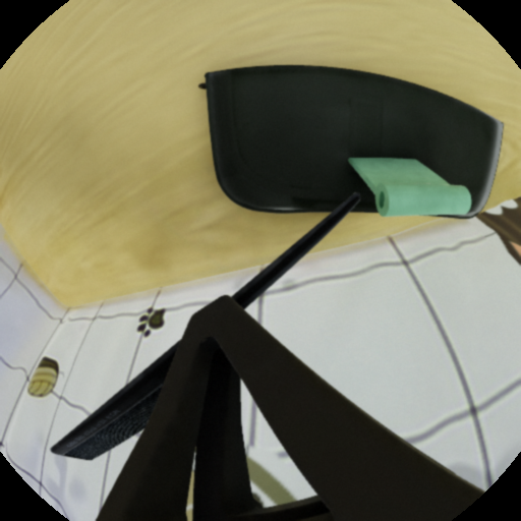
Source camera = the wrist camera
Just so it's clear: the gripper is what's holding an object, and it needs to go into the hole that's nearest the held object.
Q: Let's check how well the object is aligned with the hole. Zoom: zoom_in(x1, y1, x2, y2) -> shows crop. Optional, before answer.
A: zoom_in(280, 150, 390, 260)
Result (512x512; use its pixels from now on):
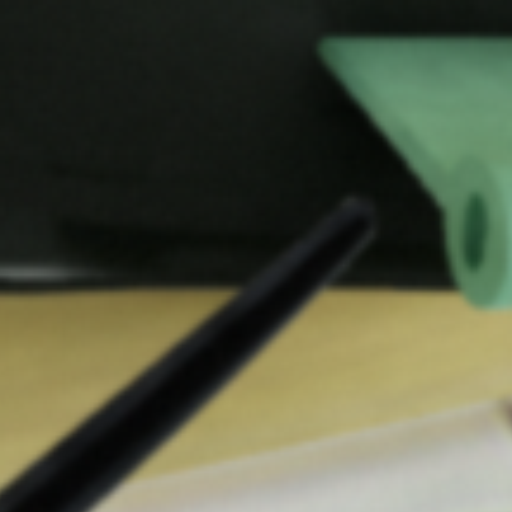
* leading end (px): (370, 210)
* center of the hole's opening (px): (474, 232)
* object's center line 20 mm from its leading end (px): (218, 345)
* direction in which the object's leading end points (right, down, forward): [0.76, -0.64, 0.16]
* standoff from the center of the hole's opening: 0.9 cm
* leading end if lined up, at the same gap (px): (377, 235)
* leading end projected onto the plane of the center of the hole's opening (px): (466, 207)
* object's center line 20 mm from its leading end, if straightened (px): (138, 225)
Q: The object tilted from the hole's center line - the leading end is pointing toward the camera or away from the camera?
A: away
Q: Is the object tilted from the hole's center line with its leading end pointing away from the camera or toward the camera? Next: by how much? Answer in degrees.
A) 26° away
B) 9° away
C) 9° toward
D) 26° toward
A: A
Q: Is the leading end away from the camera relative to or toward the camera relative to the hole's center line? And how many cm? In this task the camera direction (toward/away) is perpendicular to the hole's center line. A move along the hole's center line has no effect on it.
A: away, 0.1 cm
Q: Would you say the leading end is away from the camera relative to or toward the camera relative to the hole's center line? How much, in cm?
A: away, 0.1 cm
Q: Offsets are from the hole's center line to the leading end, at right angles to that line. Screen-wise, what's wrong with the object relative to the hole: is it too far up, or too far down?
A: It's too far up on the screen.
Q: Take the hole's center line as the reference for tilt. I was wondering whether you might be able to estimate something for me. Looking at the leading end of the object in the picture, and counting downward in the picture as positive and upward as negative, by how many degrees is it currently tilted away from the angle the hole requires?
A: -29°
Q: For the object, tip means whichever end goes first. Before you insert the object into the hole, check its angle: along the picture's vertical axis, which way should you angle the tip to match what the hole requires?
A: Down
